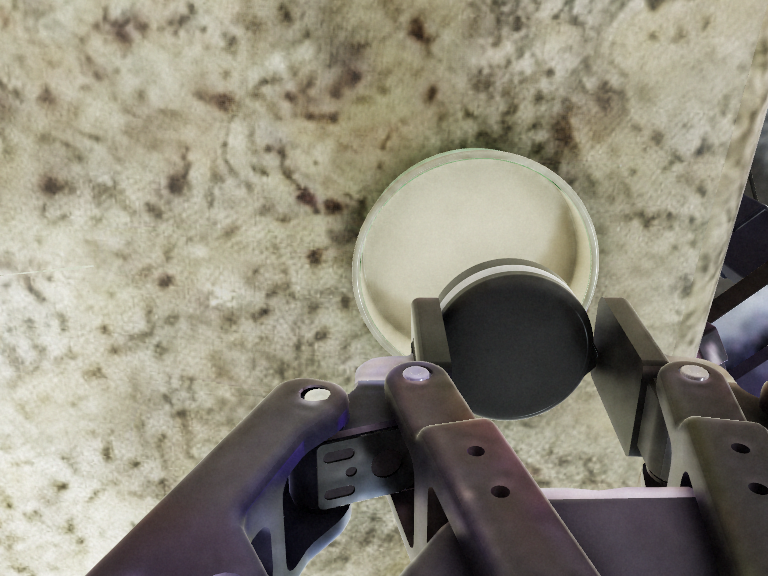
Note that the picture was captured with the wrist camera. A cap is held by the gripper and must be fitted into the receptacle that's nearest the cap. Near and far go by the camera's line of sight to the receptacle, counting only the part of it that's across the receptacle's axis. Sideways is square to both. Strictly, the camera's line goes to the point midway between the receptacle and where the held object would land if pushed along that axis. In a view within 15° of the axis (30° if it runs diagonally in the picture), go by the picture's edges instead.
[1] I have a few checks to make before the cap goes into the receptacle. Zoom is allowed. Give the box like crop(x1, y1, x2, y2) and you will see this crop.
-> crop(300, 20, 730, 450)
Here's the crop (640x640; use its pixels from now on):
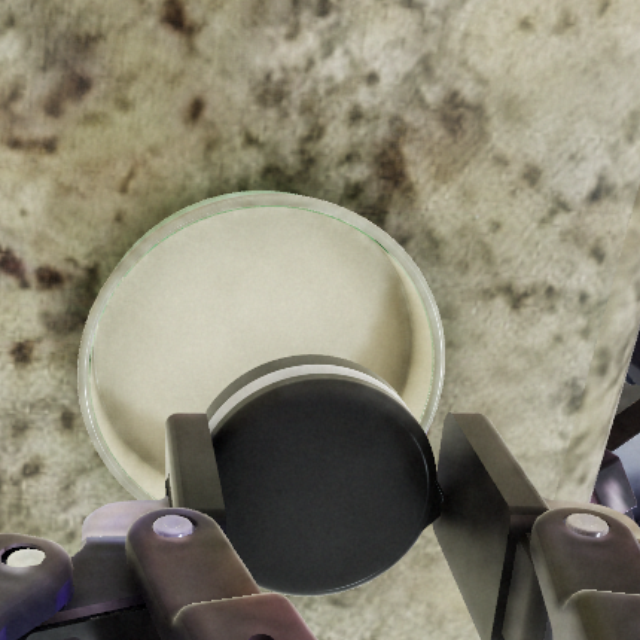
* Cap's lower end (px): x=302, y=460
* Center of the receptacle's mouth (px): x=261, y=379
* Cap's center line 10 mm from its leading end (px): x=313, y=485
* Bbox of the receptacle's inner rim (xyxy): [88, 205, 434, 531]
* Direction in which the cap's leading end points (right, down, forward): [-0.02, -0.37, 0.93]
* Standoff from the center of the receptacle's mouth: 29 mm
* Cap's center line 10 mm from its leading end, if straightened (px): x=312, y=486
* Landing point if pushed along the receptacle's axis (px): x=277, y=398
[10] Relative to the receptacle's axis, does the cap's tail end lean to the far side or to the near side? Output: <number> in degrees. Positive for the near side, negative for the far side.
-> 0.1
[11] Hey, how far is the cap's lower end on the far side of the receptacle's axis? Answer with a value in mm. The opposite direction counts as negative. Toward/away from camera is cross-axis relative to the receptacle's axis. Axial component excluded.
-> 5
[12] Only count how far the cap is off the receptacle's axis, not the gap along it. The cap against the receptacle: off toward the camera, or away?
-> away
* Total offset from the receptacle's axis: 5 mm
